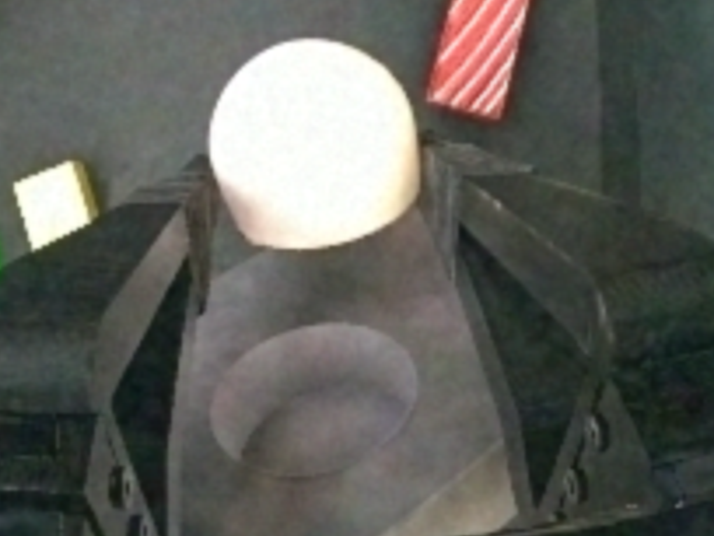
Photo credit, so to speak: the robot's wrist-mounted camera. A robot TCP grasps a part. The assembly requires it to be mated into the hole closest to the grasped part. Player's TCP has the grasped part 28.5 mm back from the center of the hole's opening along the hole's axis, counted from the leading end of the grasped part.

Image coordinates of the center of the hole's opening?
(312, 392)
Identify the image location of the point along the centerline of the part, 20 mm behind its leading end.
(304, 106)
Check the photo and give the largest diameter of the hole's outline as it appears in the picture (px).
212
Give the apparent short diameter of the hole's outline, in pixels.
145
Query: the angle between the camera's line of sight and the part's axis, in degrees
62
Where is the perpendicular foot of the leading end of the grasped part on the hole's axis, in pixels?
(275, 276)
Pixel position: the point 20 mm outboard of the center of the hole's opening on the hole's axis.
(287, 314)
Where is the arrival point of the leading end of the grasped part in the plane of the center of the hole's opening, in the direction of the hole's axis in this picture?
(354, 313)
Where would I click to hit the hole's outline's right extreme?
(414, 364)
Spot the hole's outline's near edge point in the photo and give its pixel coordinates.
(329, 471)
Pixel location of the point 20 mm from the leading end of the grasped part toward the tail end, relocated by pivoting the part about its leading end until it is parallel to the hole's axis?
(304, 107)
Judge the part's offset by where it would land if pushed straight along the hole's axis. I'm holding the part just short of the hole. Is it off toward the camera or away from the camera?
It's off away from the camera.
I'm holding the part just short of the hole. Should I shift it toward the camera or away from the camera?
I should shift it toward the camera.
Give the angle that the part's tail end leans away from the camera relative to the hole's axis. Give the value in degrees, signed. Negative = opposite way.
1
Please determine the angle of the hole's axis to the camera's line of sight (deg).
46
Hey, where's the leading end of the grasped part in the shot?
(327, 200)
